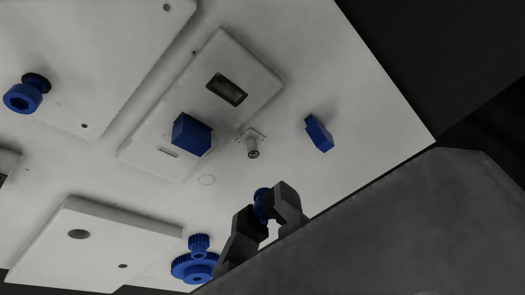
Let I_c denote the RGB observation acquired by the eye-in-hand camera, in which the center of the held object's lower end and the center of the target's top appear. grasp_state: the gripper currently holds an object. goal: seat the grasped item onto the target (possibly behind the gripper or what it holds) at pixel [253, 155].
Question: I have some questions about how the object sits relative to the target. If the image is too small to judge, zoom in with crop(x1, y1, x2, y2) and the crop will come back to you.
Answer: crop(200, 140, 330, 270)
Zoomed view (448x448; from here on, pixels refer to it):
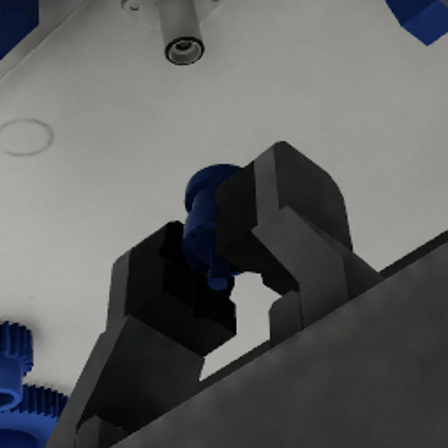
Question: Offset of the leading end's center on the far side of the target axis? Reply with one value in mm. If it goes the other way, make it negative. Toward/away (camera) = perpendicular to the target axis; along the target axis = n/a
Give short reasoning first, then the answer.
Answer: Leading end at (224, 192), target at (185, 52)
Gap along the axis ≈ 32.6 mm
Pushed straight on, it lands at (198, 67)
Its miss has a component of 17.0 px farther from the camera
Scale that way ≈ 3.23 px/mm
Offset = 17.0 / 3.23 = 5.3 mm
So: 5.3
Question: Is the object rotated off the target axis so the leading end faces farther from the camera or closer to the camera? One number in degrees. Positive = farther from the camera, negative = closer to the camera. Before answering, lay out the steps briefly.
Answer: If it were straight, the object would be seen about 55° from end-on
It's seen about 42° from end-on
Its rear end leans 55 - 42 = 13° closer to the camera, so its leading end points farther from the camera
So: 13
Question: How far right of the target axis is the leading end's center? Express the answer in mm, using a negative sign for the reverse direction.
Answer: 2.1
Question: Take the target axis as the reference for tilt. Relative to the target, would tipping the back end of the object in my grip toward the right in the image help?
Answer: Yes
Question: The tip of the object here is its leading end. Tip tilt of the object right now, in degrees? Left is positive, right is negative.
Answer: -10°
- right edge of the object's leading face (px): (264, 188)
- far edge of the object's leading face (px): (228, 221)
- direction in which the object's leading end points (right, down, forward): [0.04, -0.53, 0.85]
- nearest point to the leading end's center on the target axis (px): (210, 178)
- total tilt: 17 degrees
